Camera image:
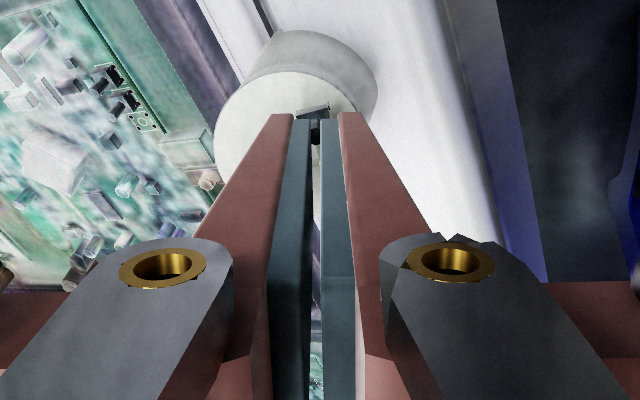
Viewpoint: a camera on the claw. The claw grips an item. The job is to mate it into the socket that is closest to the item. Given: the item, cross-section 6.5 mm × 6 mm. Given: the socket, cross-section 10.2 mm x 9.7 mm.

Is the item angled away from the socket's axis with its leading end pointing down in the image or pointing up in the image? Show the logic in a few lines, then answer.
Leading end at (316, 118)
10 mm back along its center line: (315, 135)
If it were straight, that would be at (314, 129)
The difference has a component of 5.7 px down in the image
At about 5.61 px/mm, that's 5.7 / 5.61 = 1.0 mm
Its tail end leans asin(1.0 / 10) = 6° that way, so its leading end points up in the image
Answer: Up
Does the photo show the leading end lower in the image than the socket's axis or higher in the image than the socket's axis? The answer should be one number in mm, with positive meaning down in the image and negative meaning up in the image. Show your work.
Leading end at (316, 118), socket at (289, 148)
Gap along the axis ≈ 1.9 mm
Pushed straight in, it lands at (316, 117)
Its miss has a component of 31.8 px up in the image
Scale that way ≈ 5.03 px/mm
Offset = 31.8 / 5.03 = 6.3 mm
Answer: -6.3
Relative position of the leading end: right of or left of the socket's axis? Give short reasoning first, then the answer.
Leading end at (316, 118), socket at (289, 148)
Gap along the axis ≈ 1.9 mm
Pushed straight in, it lands at (316, 117)
Its miss has a component of 27.0 px right
Scale that way ≈ 5.12 px/mm
Offset = 27.0 / 5.12 = 5.3 mm
Answer: Right
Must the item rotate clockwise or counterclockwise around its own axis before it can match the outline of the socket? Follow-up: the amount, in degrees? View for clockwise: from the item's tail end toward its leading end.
1 degree clockwise
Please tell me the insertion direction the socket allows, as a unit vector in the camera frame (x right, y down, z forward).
[0.02, -0.32, 0.95]
